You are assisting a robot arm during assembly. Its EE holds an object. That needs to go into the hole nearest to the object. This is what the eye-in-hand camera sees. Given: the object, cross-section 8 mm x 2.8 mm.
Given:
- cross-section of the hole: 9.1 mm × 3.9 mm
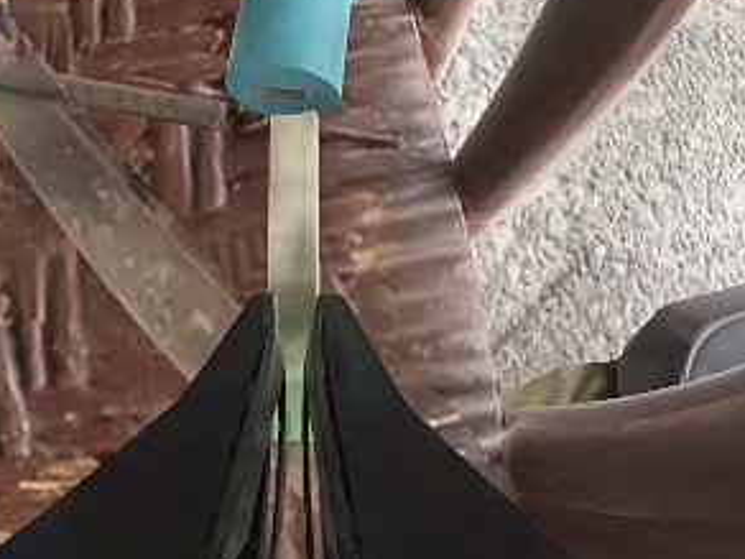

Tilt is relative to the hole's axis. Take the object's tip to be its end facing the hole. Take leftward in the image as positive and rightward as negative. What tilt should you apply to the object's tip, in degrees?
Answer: -7.4°

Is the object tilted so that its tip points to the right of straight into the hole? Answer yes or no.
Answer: no

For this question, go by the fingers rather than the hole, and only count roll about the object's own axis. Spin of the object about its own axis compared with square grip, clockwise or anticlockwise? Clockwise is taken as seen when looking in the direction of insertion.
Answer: Anticlockwise

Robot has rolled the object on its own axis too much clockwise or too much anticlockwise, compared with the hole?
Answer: anticlockwise

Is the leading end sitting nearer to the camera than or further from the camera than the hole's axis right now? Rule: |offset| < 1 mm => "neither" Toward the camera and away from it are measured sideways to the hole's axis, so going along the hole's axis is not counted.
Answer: Further

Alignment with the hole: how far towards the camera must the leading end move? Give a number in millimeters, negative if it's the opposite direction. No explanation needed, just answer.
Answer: 2.1

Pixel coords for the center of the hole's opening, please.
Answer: [281, 92]

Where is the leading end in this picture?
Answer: [294, 115]

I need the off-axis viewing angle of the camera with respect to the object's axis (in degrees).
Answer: 66.3

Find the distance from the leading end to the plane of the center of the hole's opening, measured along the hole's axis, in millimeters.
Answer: 3.1

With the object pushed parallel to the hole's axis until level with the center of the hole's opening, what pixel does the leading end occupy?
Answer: [296, 100]

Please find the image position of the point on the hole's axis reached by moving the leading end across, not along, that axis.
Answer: [279, 108]
